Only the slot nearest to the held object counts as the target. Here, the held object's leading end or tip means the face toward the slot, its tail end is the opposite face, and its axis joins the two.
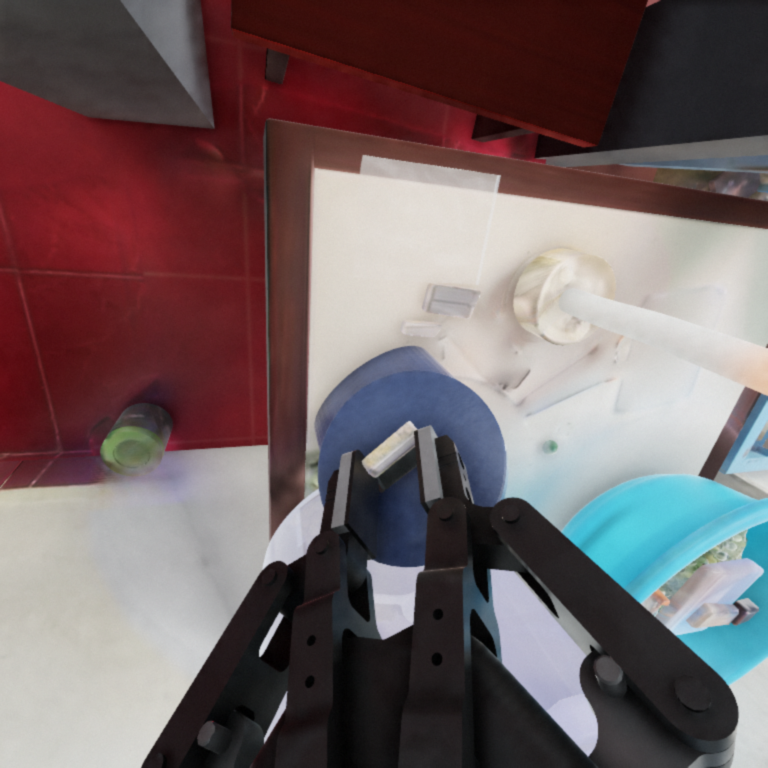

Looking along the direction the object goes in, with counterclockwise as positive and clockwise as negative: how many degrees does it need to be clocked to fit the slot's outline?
-3°
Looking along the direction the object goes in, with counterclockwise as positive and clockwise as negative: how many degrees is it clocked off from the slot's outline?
3°
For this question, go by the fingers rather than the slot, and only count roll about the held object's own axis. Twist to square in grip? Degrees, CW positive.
+24°
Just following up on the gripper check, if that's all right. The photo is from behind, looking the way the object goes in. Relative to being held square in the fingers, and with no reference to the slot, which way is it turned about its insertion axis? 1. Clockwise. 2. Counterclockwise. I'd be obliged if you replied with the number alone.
2
